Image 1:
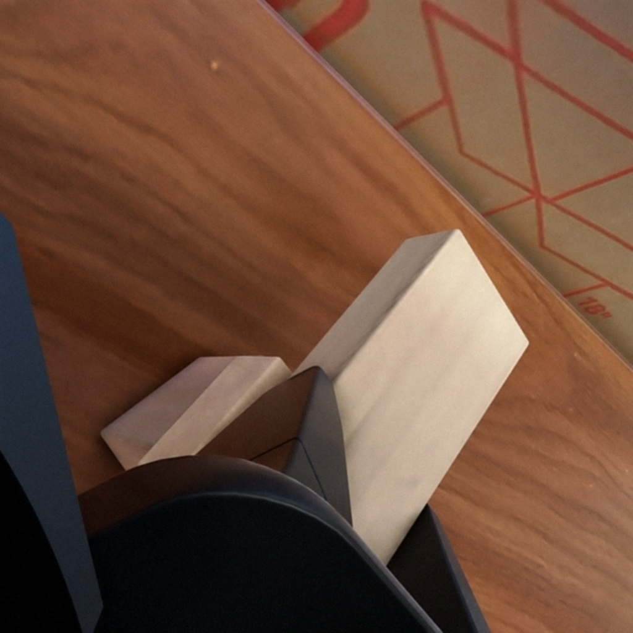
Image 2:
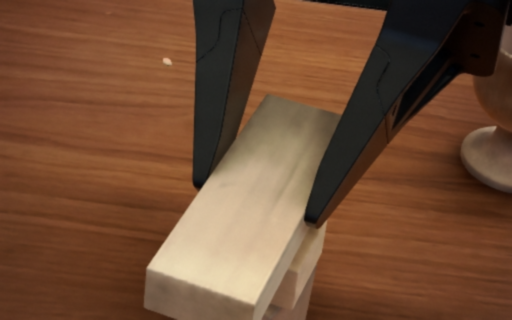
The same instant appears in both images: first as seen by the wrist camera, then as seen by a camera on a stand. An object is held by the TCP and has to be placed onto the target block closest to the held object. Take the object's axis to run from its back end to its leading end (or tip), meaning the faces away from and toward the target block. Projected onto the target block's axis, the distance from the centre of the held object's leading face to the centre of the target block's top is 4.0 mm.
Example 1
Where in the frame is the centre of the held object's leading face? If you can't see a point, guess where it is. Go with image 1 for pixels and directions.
(315, 458)
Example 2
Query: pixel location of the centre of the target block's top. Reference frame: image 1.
(278, 469)
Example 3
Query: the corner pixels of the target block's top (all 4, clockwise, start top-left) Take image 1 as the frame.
(281, 352), (368, 464), (274, 589), (168, 476)
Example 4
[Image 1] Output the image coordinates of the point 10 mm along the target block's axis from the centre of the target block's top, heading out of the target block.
(310, 478)
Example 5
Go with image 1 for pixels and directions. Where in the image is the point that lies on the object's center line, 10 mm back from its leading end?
(350, 466)
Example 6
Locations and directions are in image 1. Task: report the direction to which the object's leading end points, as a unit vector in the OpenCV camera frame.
[-0.59, 0.04, 0.81]
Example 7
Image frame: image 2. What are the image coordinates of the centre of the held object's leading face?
(255, 224)
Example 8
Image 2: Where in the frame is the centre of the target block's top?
(267, 227)
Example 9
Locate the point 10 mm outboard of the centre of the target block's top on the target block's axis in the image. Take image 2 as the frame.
(271, 200)
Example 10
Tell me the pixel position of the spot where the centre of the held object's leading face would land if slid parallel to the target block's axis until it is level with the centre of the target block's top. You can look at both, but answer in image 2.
(254, 235)
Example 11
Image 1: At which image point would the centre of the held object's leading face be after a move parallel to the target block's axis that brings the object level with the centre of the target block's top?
(302, 456)
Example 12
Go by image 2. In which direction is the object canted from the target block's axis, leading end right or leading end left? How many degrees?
0°
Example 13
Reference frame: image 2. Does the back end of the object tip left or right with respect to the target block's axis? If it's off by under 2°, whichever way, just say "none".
none
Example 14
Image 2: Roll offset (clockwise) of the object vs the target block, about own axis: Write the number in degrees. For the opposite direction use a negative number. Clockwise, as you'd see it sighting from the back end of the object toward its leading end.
-1
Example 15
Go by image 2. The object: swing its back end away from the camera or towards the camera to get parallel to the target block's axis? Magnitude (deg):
0°
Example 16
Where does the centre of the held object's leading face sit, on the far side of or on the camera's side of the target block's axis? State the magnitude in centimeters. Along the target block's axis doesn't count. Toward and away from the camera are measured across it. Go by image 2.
0.44 cm to the camera's side
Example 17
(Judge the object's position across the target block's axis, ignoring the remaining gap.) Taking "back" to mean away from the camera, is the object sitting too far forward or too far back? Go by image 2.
too far forward
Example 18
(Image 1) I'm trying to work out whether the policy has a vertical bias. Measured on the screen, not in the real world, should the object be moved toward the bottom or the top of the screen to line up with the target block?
Bottom
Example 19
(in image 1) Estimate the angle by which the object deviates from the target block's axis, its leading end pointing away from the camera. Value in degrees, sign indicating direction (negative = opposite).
0
